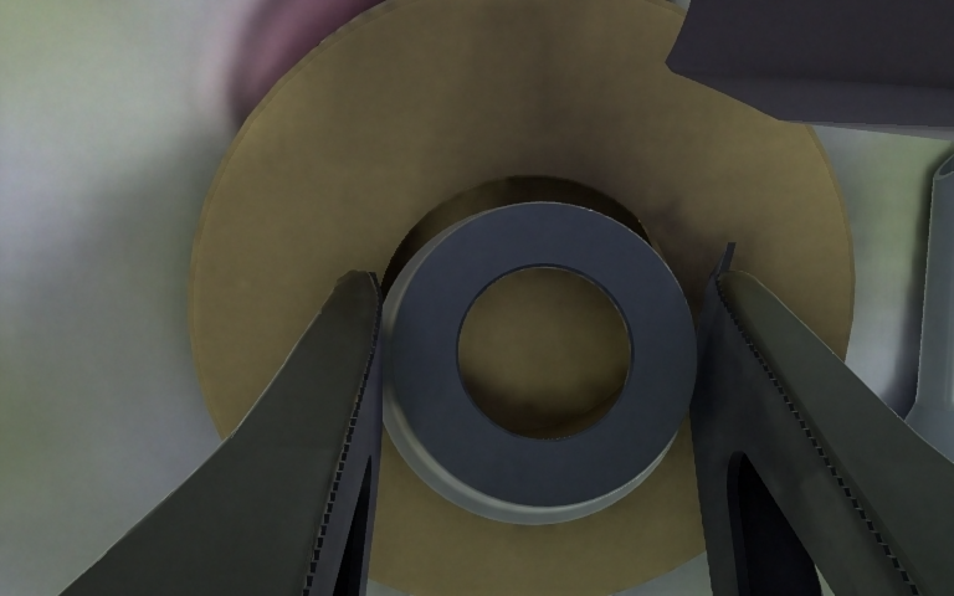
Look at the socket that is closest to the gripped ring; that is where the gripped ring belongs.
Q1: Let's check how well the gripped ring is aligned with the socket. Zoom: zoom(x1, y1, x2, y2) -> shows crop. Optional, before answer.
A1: zoom(340, 50, 860, 570)
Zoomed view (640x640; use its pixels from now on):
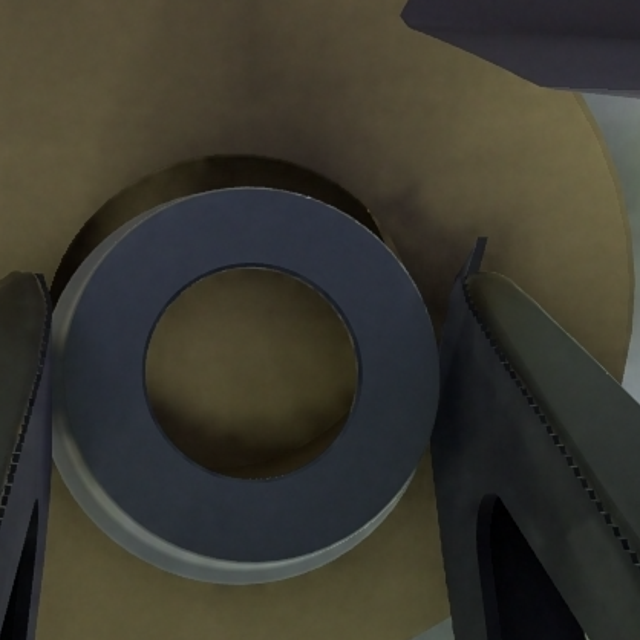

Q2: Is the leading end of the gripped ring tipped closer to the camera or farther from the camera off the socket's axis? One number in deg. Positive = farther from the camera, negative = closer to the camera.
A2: 24

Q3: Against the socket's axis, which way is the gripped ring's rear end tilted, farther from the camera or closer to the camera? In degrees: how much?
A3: 24° closer

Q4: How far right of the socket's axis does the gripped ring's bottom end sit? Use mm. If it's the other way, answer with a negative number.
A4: -1
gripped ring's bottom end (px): [236, 384]
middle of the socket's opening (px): [230, 337]
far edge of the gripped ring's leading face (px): [302, 572]
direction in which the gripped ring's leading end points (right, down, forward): [-0.03, 0.13, 0.99]
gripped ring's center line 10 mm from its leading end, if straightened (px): [248, 427]
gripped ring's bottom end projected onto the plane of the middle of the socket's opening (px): [224, 342]
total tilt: 25°
